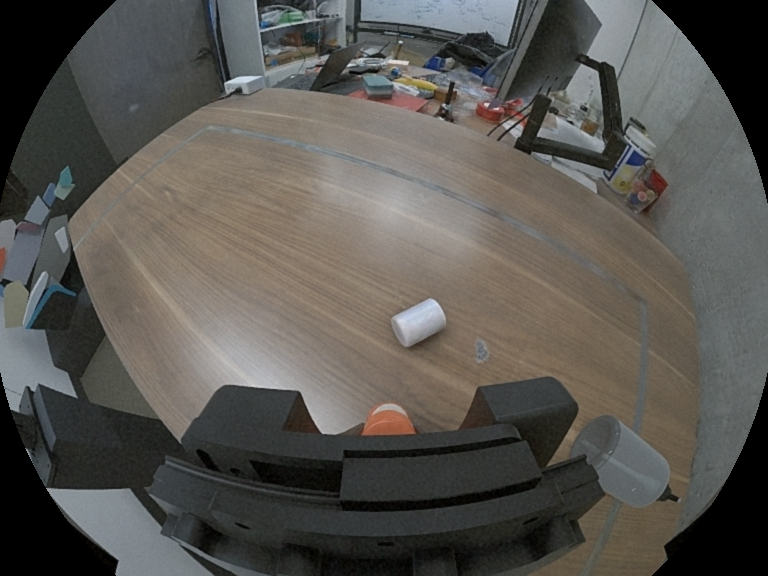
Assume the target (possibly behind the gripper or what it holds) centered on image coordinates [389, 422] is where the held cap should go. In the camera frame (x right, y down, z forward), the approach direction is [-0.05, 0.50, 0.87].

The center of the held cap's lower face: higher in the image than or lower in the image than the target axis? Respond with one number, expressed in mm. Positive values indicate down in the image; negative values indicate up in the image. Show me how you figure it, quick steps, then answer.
Leading end at (388, 433), target at (389, 422)
Gap along the axis ≈ 12.0 mm
Pushed straight on, it lands at (387, 433)
Its miss has a component of 11.1 px down in the image
Scale that way ≈ 1.64 px/mm
Offset = 11.1 / 1.64 = 6.8 mm
So: 6.8
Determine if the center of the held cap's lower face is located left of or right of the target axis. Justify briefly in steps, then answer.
Leading end at (388, 433), target at (389, 422)
Gap along the axis ≈ 12.0 mm
Pushed straight on, it lands at (387, 433)
Its miss has a component of 2.4 px left
Scale that way ≈ 1.71 px/mm
Offset = 2.4 / 1.71 = 1.4 mm
So: Left
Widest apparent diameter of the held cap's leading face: 50 px
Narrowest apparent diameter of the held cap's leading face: 46 px
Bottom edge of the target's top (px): (389, 440)
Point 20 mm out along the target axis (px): (392, 421)
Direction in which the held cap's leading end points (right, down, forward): [0.02, 0.29, 0.96]
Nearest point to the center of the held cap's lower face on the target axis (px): (391, 421)
